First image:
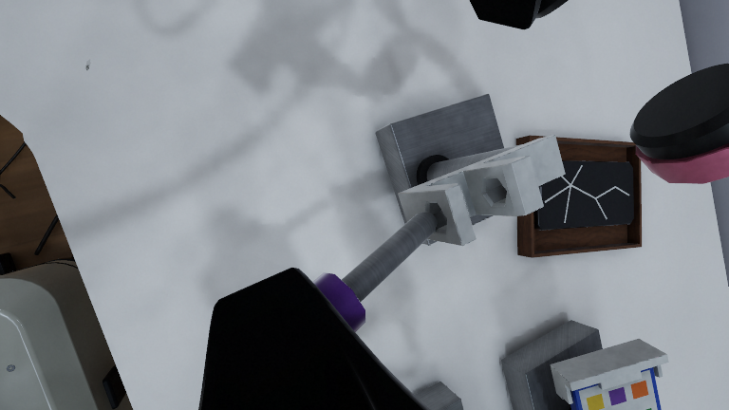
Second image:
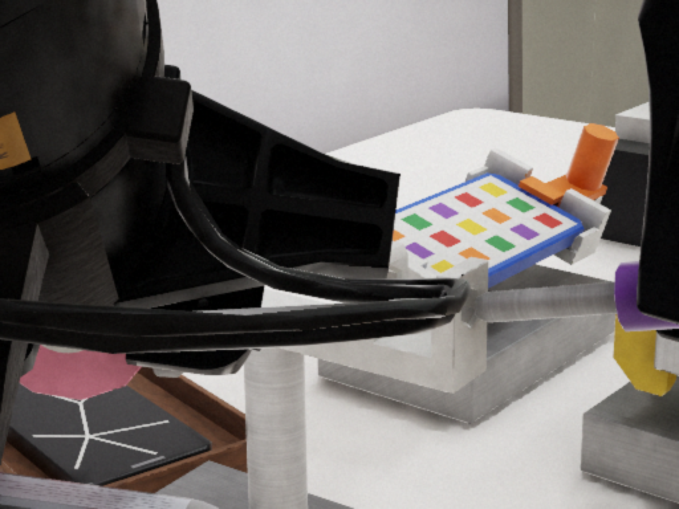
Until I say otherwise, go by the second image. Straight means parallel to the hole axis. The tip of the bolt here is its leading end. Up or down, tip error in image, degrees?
Down 16°
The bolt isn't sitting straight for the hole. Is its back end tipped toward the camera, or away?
Away
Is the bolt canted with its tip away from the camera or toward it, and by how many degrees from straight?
Tip toward the camera, 7°
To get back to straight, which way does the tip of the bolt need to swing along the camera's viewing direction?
Away from the camera
